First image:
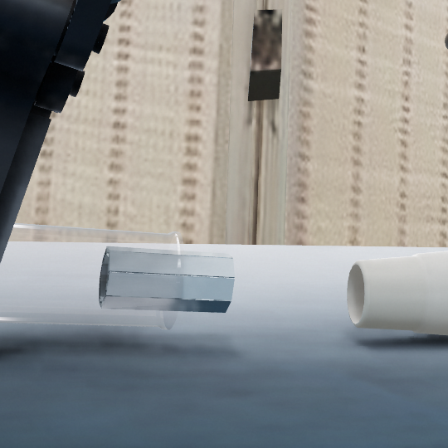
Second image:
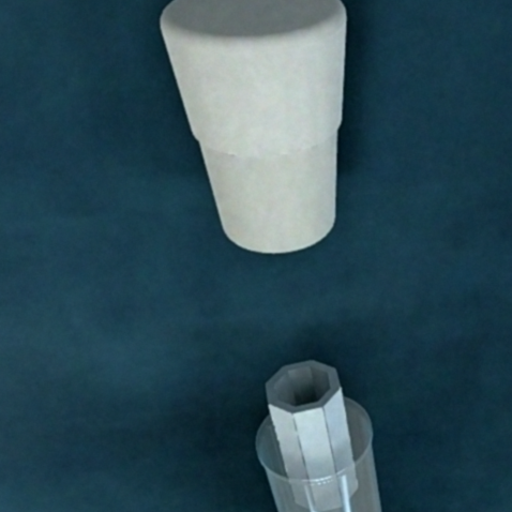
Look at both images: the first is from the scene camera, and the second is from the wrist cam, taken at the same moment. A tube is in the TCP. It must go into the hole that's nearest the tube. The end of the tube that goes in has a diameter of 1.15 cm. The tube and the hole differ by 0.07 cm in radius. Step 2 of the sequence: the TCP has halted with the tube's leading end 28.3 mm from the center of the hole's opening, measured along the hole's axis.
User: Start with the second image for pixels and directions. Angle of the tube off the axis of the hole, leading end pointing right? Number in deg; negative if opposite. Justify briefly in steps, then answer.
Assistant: Leading end at (302, 385)
20 mm back along its center line: (321, 468)
If it were straight, that would be at (311, 464)
The difference has a component of 8.7 px right
At about 5.71 px/mm, that's 8.7 / 5.71 = 1.5 mm
Its tail end leans asin(1.5 / 20) = 4° that way, so its leading end points left
Answer: -4
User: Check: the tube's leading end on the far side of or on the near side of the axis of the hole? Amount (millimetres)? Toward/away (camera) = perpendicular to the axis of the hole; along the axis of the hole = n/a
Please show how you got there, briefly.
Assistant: The second image: leading end at (302, 385), hole at (279, 223)
The first image: leading end at (226, 282), hole at (355, 293)
Let g be the gap along the axis, d the offset away from the second image's camera, and s the offset to the right in the second image
s ≈ 0.5 mm
In the second image it looks 25.3 mm out along the axis: 0.84 g - 0.54 d = 25.3
In the first image it looks -2.5 mm across the axis (down is positive): 0.98 d + 0.18 s = -2.5
Solving: g = 28.4 mm, d = -2.6 mm
Answer: 2.6 mm to the near side
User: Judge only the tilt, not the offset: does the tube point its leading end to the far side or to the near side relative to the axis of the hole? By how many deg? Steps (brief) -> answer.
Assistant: Leading end at (302, 385)
20 mm back along its center line: (321, 468)
If it were straight, that would be at (311, 464)
The difference has a component of 6.0 px to the near side
At about 4.52 px/mm, that's 6.0 / 4.52 = 1.3 mm
Its tail end leans asin(1.3 / 20) = 4° that way, so its leading end points to the far side
Answer: 4° to the far side
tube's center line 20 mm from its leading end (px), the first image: (127, 278)
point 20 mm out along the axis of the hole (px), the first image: (265, 294)
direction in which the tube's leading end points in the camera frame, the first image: [0.89, 0.13, 0.44]
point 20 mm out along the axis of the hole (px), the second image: (293, 335)
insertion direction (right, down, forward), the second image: [0.00, -0.72, -0.69]
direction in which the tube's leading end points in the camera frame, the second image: [-0.09, -0.75, -0.65]
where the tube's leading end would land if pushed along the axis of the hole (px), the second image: (284, 233)
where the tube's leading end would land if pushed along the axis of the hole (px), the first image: (357, 282)
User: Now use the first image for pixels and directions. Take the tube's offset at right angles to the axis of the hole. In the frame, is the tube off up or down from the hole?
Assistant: up
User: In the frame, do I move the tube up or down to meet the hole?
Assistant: down
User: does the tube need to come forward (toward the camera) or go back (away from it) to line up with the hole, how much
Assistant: back, 0.9 mm
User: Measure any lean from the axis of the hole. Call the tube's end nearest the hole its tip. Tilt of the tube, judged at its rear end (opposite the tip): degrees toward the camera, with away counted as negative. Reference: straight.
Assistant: 5°
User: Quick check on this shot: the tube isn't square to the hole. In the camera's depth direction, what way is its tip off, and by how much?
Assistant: Away from the camera, 5°
